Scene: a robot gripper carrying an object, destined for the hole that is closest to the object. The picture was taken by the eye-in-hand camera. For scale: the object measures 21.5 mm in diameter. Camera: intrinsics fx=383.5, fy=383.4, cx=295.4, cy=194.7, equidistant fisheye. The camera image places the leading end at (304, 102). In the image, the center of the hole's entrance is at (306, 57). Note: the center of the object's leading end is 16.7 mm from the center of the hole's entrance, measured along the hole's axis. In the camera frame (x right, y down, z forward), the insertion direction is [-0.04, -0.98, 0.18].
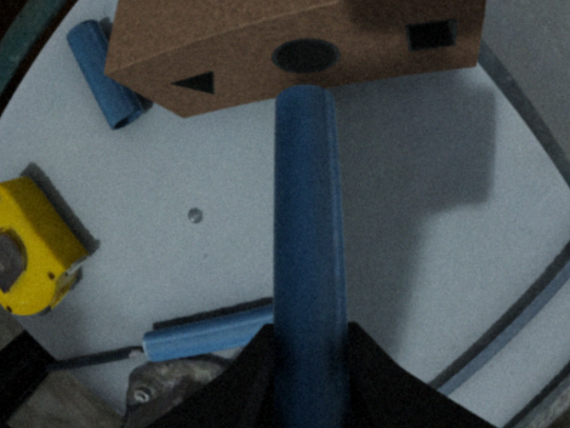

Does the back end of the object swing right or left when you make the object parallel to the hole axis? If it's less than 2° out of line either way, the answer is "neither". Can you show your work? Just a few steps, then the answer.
Leading end at (304, 102)
50 mm back along its center line: (308, 236)
If it were straight, that would be at (312, 241)
The difference has a component of 2.8 px left
At about 3.12 px/mm, that's 2.8 / 3.12 = 0.9 mm
Its back end leans asin(0.9 / 50) = 1° that way, so its leading end points right
=> neither

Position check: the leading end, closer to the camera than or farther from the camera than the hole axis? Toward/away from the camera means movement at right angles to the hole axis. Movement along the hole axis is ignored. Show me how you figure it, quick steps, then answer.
Leading end at (304, 102), hole at (306, 57)
Gap along the axis ≈ 16.7 mm
Pushed straight in, it lands at (302, 63)
Its miss has a component of 5.7 px farther from the camera
Scale that way ≈ 1.34 px/mm
Offset = 5.7 / 1.34 = 4.3 mm
=> Farther

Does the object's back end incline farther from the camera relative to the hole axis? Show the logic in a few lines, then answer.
If it were straight, the object would be seen about 66° from end-on
It's seen about 54° from end-on
Its back end leans 66 - 54 = 12° closer to the camera, so its leading end points farther from the camera
=> No

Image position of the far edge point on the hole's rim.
(306, 71)

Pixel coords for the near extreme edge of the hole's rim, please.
(305, 40)

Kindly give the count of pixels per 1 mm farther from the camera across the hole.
1.4
